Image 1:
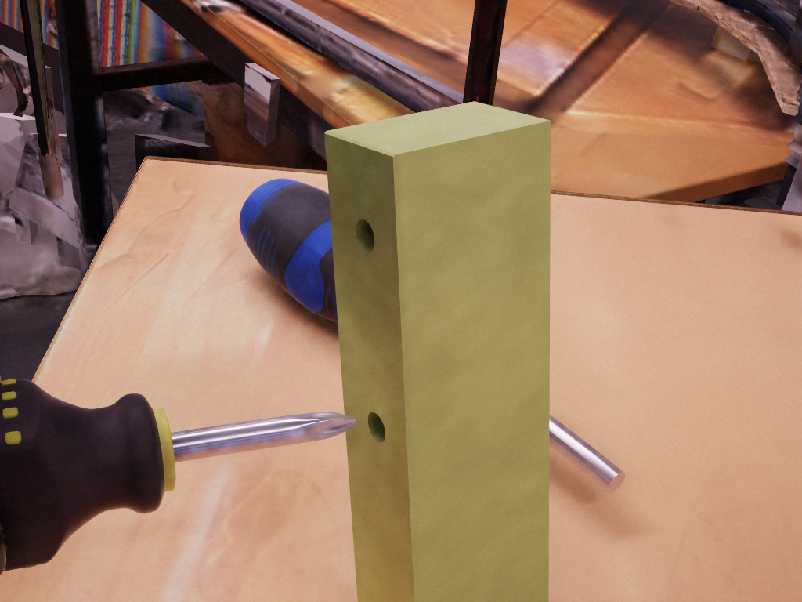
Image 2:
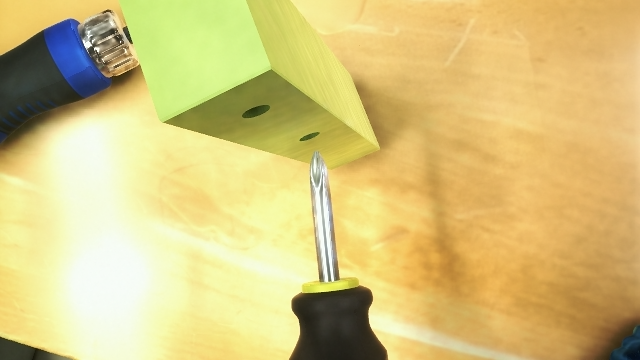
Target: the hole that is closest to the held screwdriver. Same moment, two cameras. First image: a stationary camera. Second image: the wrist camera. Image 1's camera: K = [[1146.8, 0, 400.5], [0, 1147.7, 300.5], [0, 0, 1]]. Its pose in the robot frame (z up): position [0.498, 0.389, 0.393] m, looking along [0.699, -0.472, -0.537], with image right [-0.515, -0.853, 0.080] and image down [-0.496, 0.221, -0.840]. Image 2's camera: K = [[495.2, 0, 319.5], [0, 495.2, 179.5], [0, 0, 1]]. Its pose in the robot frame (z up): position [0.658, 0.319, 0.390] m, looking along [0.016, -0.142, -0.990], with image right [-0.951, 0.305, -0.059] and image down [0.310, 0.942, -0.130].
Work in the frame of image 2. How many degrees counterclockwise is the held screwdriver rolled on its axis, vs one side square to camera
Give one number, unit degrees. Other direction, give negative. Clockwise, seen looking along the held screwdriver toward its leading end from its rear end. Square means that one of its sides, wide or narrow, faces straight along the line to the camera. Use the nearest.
18.8

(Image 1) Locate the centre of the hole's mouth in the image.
[376, 427]

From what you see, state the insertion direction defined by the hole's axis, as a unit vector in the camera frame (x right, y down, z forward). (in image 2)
[-0.35, -0.92, 0.14]

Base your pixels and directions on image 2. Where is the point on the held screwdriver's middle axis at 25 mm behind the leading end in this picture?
[324, 233]

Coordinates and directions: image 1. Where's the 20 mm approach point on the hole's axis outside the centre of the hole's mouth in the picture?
[295, 456]

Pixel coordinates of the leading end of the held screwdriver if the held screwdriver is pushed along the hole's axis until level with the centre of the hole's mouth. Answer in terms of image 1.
[378, 412]

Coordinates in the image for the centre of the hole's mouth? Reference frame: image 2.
[309, 136]

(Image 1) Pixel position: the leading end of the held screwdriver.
[354, 420]

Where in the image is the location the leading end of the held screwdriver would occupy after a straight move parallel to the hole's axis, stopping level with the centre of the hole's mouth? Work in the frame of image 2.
[309, 133]

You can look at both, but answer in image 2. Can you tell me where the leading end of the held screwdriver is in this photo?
[316, 151]

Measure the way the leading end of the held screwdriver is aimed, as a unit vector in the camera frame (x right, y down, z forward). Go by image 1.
[0.94, -0.11, 0.32]

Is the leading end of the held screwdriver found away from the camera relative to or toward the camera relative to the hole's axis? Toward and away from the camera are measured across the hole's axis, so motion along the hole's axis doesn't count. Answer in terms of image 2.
Toward

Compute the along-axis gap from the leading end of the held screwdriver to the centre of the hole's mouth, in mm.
6.1 mm

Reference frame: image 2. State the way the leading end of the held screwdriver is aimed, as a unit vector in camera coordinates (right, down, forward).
[-0.10, -0.99, 0.14]

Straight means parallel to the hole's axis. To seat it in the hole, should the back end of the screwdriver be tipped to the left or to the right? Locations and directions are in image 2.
right

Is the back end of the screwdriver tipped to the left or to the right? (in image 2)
left

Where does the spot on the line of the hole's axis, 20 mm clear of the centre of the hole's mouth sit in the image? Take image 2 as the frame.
[332, 195]
